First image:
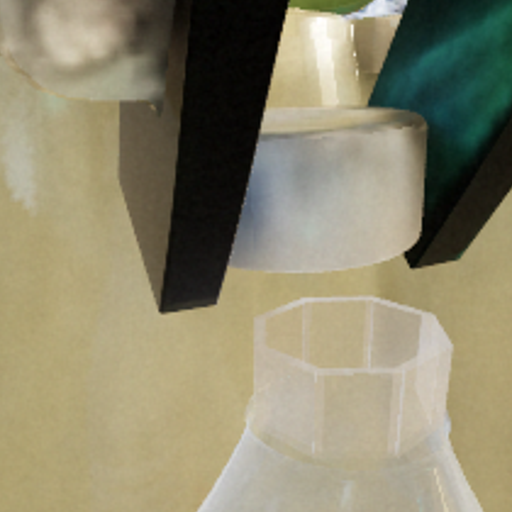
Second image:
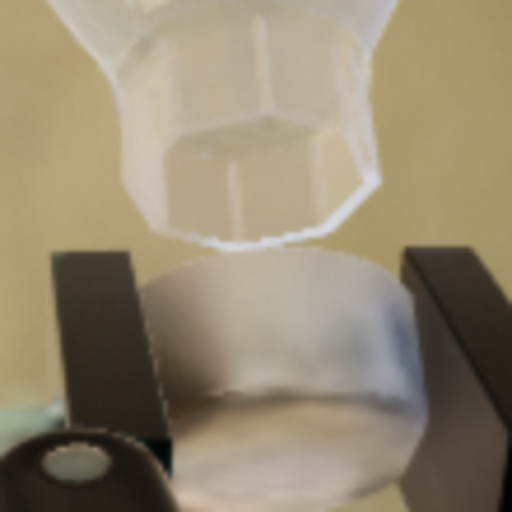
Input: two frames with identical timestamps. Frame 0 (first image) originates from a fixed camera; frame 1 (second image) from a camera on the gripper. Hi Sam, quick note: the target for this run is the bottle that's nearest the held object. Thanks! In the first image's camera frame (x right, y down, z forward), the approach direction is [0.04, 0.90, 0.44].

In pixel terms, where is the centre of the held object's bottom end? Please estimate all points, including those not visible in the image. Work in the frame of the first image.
(298, 239)
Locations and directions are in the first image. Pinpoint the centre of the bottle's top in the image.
(347, 330)
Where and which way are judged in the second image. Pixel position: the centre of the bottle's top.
(252, 183)
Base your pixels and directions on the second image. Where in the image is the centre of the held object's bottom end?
(262, 321)
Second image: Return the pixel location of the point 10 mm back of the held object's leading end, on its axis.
(271, 419)
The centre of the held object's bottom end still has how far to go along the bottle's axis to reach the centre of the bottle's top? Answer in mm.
8.4 mm
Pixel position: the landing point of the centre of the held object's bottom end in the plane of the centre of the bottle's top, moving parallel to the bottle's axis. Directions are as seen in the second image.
(255, 243)
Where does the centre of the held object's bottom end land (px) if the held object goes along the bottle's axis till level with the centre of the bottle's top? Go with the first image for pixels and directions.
(298, 303)
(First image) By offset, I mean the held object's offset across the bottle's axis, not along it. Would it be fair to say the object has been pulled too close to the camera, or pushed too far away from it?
pushed
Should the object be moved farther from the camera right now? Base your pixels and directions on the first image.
No
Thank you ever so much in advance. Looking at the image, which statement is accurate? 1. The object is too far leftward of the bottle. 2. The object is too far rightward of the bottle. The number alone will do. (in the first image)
1
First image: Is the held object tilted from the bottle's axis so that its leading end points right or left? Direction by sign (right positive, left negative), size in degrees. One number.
1
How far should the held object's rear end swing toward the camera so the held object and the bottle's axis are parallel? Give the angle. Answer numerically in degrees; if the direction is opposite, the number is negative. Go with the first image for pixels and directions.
0
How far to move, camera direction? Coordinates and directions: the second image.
10.1 mm toward the camera.
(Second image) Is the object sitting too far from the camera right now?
Yes
